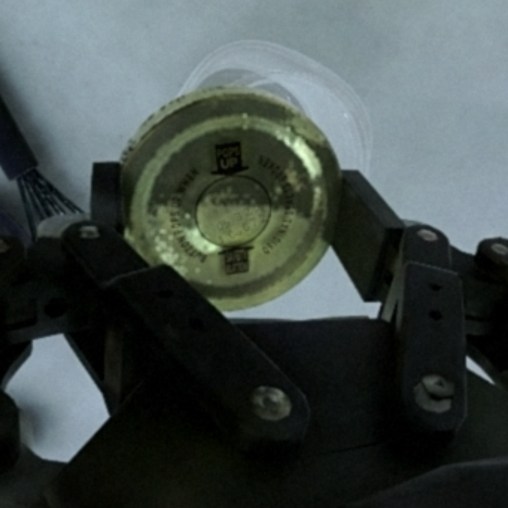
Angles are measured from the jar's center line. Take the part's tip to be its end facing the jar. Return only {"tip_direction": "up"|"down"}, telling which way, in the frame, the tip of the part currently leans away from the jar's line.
{"tip_direction": "up"}

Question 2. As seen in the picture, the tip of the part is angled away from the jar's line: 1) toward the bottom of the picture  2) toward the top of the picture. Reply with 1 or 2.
2

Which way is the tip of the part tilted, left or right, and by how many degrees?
Left, 8 degrees

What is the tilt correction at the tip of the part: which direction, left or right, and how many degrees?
Right, 8°

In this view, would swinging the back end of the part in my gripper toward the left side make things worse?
No

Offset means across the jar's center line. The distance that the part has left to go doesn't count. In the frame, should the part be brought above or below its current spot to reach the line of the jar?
Above

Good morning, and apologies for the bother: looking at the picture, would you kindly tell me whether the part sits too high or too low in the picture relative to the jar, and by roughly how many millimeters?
Too low, by 7.3 mm

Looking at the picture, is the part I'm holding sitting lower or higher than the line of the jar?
lower

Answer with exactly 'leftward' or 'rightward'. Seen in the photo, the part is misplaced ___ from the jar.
leftward

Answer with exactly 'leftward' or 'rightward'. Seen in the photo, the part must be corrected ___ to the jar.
rightward

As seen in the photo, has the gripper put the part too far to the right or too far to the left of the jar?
It has put it too far to the left.
